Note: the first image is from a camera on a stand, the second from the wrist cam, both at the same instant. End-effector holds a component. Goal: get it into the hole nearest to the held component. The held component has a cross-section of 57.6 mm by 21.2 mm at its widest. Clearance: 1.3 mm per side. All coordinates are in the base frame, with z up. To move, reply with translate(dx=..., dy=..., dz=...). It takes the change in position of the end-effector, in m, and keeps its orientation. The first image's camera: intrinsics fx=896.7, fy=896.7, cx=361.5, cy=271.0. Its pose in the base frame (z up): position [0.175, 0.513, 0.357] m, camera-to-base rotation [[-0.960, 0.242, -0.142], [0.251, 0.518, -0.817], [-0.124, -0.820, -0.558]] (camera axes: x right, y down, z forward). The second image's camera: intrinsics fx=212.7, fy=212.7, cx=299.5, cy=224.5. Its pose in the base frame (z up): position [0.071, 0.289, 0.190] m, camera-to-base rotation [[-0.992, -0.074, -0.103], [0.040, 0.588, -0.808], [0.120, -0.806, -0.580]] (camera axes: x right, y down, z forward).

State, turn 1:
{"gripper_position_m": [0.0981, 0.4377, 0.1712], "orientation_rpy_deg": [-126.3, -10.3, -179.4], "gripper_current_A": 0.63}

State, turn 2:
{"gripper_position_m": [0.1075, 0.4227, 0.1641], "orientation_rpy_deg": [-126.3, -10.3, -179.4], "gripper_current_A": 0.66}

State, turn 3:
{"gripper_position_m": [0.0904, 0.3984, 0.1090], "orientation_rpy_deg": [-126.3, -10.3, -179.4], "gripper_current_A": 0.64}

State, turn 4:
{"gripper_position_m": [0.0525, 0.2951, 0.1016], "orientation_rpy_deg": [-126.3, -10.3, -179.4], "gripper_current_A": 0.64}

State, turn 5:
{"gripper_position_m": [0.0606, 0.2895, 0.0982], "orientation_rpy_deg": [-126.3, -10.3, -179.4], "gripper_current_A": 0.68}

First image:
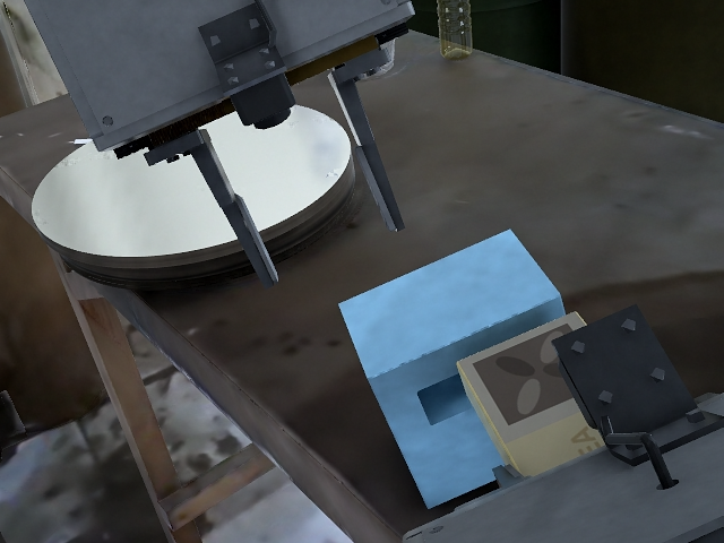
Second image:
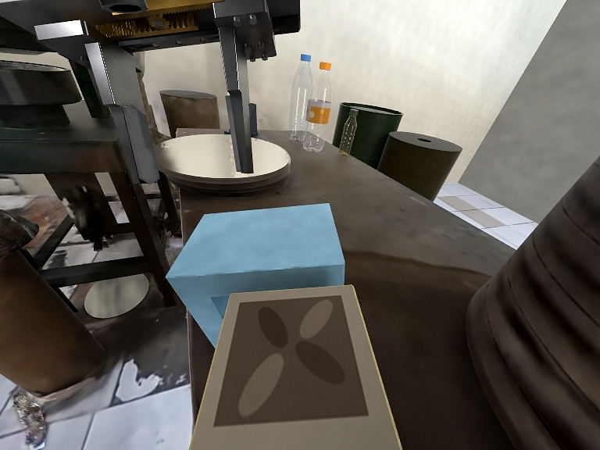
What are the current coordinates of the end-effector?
[0.0606, 0.2895, 0.0982]
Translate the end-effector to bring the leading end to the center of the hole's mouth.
translate(dx=0.0137, dy=-0.0133, dz=-0.0243)
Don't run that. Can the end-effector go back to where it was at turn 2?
translate(dx=0.0469, dy=0.1332, dz=0.0659)
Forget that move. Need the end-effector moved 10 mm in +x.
translate(dx=0.0100, dy=0.0000, dz=0.0000)
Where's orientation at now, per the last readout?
[-126.3, -10.3, -179.4]
